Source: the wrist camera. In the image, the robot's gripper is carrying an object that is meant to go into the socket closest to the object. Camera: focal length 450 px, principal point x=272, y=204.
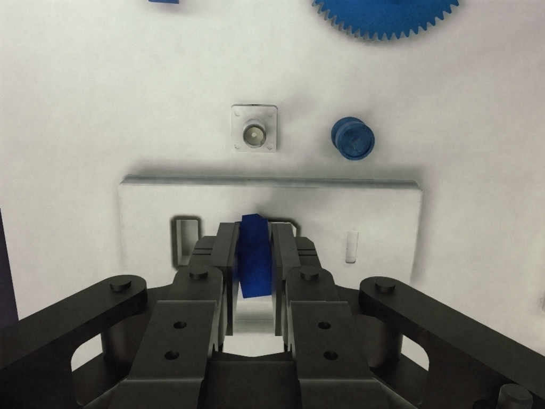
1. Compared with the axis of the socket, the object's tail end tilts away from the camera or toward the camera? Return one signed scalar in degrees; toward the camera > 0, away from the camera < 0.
-9
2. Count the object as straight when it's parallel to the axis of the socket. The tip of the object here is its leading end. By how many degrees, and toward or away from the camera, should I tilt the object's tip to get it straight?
9 degrees, away from the camera.
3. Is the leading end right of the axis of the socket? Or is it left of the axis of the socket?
left
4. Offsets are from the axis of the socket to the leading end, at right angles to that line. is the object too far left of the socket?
yes
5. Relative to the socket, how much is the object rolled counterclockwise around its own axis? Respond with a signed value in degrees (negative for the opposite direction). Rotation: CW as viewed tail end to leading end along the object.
10
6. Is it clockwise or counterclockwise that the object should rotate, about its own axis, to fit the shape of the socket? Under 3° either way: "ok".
clockwise
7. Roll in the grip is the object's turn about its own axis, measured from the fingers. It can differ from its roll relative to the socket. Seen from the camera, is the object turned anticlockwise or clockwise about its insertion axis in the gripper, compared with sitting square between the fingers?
Anticlockwise
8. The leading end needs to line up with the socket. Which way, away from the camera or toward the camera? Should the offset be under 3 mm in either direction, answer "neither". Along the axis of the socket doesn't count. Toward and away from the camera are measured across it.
away
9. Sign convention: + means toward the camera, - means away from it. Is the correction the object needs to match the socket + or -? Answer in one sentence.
The correction is -.
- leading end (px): x=255, y=232
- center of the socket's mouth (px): x=281, y=245
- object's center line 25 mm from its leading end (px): x=255, y=271
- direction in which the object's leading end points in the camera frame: [-0.04, -0.46, 0.89]
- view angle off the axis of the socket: 24°
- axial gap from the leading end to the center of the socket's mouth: 3.3 mm
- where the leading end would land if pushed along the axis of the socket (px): x=255, y=229
